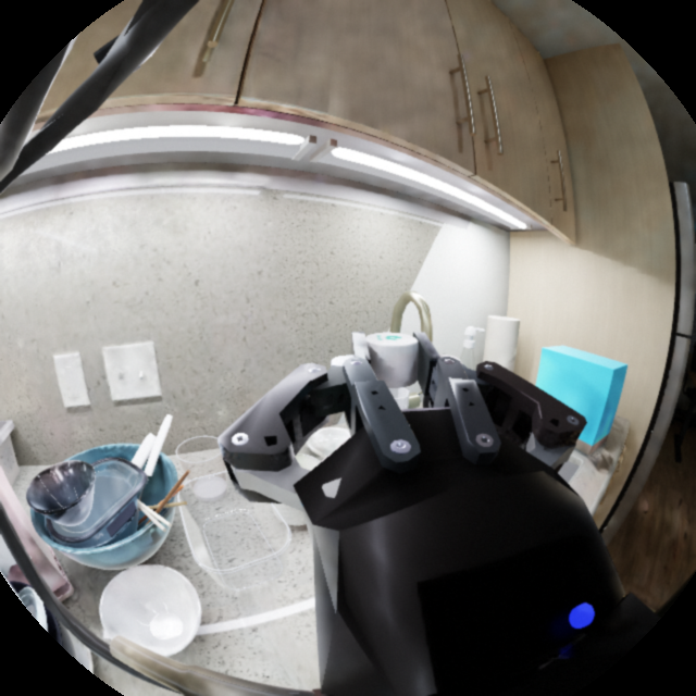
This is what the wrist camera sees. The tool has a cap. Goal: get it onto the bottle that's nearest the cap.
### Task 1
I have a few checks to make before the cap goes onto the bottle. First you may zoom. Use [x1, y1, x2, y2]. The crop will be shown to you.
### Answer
[320, 300, 460, 440]
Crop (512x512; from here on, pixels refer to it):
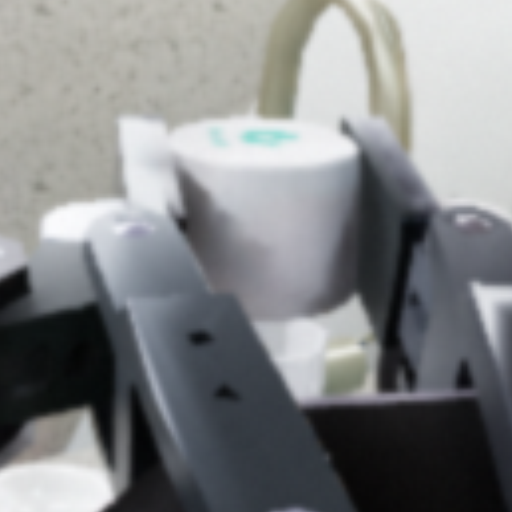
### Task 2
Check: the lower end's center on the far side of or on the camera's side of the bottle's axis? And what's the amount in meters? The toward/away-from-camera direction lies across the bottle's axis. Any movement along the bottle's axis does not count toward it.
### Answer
camera's side, 0.0095 m
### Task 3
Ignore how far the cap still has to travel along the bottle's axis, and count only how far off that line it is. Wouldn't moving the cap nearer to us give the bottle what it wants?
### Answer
No
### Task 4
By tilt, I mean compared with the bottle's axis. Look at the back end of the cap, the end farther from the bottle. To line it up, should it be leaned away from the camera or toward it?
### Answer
Away
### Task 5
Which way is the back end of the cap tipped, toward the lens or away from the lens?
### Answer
Toward the lens
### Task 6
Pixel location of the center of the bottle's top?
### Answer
(251, 333)
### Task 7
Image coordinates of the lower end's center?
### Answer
(255, 280)
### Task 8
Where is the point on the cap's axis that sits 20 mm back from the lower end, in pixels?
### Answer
(262, 160)
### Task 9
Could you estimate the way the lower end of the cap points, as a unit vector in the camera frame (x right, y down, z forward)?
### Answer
[-0.01, 0.96, 0.29]
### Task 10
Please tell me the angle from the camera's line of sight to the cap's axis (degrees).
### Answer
68°
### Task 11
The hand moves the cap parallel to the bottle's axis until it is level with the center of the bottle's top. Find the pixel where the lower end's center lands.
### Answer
(250, 354)
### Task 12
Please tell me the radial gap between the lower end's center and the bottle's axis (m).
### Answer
0.0095 m
